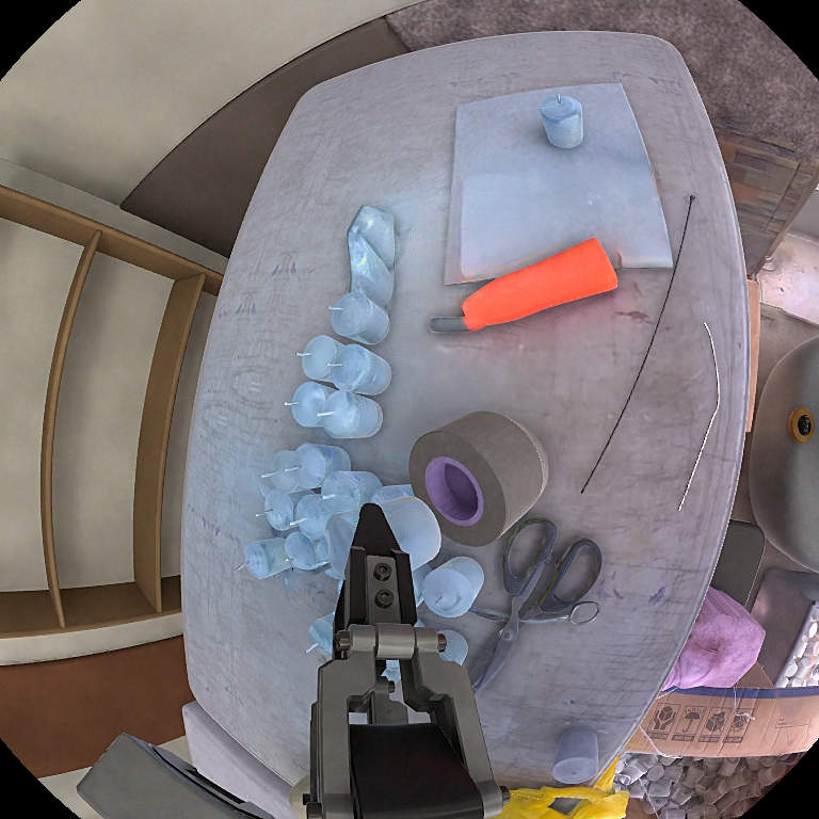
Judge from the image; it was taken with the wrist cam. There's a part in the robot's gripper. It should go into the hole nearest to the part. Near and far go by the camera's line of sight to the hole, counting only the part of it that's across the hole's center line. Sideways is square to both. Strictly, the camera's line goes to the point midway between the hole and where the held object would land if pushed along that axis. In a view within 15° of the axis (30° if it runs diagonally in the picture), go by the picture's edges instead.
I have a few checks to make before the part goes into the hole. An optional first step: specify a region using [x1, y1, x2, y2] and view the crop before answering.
[240, 330, 620, 710]
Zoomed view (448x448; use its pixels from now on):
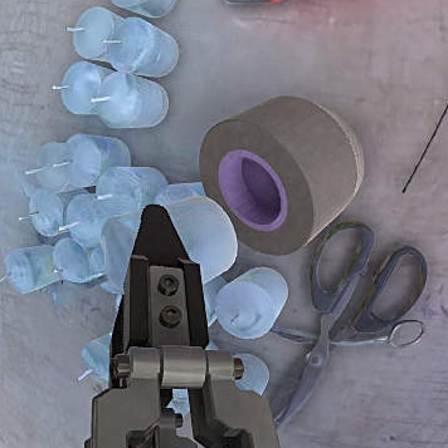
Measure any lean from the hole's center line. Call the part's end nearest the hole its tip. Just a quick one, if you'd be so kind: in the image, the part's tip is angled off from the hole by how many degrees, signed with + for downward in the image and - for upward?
+8°
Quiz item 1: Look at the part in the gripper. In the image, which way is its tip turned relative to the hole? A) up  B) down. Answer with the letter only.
B
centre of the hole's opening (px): [250, 191]
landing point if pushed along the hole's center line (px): [264, 196]
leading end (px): [210, 232]
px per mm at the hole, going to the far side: 1.3
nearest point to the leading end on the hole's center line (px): [196, 226]
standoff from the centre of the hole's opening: 34.8 mm
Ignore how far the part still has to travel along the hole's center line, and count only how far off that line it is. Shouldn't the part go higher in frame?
Yes
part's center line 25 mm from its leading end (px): [161, 253]
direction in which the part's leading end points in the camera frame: [0.76, -0.13, 0.64]
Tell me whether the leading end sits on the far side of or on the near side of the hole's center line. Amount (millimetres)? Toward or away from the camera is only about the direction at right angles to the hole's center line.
near side, 6.3 mm
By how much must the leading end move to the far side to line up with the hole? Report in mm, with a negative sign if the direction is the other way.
6.3
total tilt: 9 deg
